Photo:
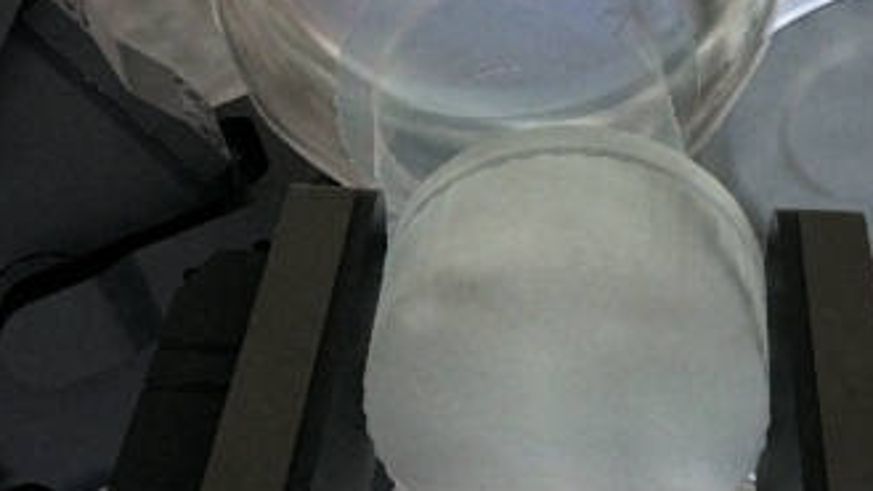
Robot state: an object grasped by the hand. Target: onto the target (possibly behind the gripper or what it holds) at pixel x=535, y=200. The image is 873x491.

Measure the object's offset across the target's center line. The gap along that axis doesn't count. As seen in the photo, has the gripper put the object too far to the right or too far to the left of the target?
It has put it too far to the right.

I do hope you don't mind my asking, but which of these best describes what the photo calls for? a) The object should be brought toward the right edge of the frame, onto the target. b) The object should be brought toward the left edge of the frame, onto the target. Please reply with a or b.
b

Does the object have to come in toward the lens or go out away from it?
in

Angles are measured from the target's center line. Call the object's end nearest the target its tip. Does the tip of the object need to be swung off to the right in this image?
No.
